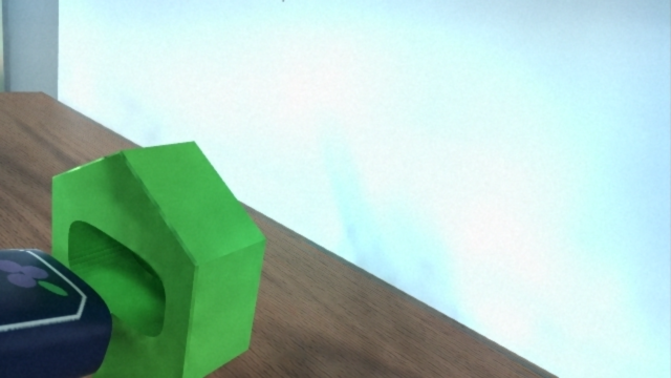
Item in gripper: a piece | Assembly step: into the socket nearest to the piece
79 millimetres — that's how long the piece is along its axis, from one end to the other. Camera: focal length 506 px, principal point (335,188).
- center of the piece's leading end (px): (61,308)
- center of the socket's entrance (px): (112,276)
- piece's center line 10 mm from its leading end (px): (19,313)
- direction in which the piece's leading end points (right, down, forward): [0.49, 0.08, 0.87]
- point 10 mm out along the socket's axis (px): (75,289)
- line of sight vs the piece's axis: 58°
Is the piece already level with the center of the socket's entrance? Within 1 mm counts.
no
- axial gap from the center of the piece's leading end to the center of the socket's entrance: 11.8 mm
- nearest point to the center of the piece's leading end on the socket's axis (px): (68,291)
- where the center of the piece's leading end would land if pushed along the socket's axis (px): (104,292)
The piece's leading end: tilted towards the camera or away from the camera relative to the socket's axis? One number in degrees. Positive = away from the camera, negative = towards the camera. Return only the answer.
9
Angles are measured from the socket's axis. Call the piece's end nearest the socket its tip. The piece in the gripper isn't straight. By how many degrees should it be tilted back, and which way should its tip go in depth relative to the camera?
9°, tip toward the camera
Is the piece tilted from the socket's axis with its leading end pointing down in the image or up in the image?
down
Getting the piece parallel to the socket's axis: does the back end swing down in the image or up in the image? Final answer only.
down
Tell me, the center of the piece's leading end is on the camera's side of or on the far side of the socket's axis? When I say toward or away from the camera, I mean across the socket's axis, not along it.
far side
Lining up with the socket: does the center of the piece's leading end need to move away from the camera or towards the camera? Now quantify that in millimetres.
6.3 mm towards
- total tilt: 16°
